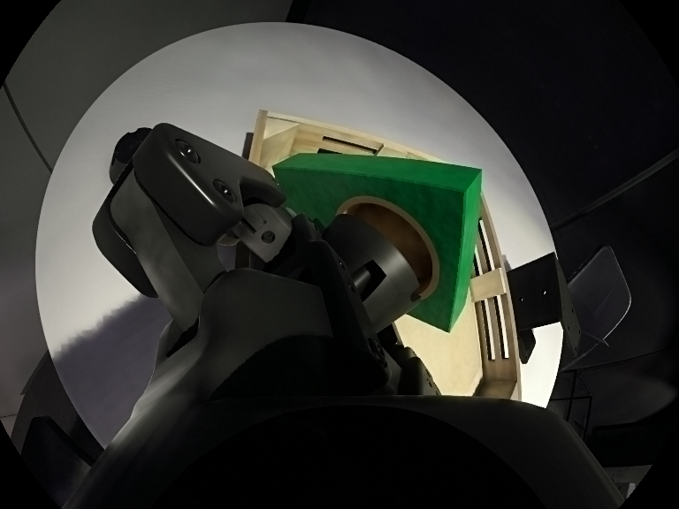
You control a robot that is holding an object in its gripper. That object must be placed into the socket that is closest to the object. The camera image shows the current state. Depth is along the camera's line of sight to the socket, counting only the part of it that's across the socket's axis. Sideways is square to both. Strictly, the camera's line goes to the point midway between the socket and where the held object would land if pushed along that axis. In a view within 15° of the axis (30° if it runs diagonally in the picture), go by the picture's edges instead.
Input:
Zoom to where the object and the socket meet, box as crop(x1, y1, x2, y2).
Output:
crop(290, 170, 480, 360)
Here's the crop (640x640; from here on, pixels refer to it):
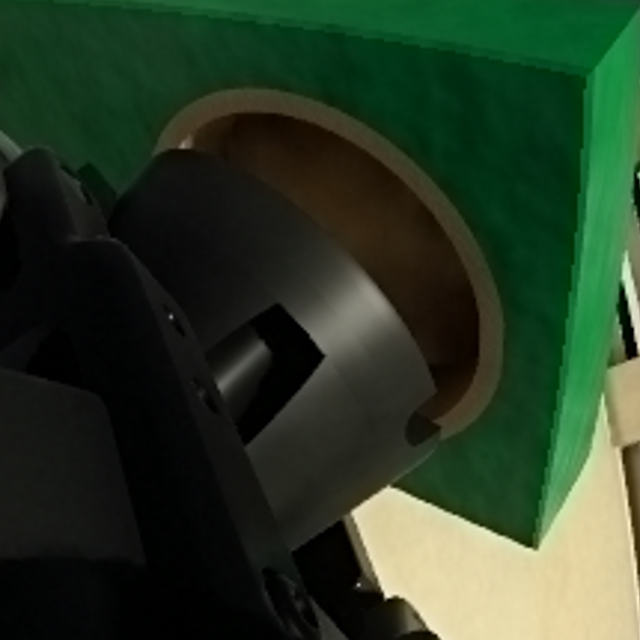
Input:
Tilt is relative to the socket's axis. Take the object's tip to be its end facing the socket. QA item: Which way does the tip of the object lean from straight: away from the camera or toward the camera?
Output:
The tip leans 14.1° toward the camera.
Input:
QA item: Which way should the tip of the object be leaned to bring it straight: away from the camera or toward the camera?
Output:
The tip should be leaned 14.1° away from the camera.
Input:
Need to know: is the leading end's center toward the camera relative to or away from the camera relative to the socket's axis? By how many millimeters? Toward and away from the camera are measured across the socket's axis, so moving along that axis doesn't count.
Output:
4.8 mm toward
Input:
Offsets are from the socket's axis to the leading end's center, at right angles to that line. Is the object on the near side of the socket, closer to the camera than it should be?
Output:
Yes
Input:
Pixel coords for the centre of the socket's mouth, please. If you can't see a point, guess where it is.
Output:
(309, 284)
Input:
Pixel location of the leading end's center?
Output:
(281, 315)
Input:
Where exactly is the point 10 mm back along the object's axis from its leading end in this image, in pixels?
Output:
(235, 358)
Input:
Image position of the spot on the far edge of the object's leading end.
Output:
(239, 358)
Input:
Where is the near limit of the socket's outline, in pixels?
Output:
(406, 184)
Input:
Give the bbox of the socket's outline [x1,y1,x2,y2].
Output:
[164, 112, 479, 429]
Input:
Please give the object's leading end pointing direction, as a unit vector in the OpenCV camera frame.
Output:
[0.72, -0.63, 0.29]
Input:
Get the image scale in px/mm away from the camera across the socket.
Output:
3.7
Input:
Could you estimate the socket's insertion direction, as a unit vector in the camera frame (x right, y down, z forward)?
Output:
[0.65, -0.56, 0.51]
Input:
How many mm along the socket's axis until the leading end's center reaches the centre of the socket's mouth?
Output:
12.0 mm
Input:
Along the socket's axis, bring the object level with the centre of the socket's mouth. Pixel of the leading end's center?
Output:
(323, 272)
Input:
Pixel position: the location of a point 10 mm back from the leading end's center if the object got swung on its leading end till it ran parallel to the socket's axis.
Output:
(242, 354)
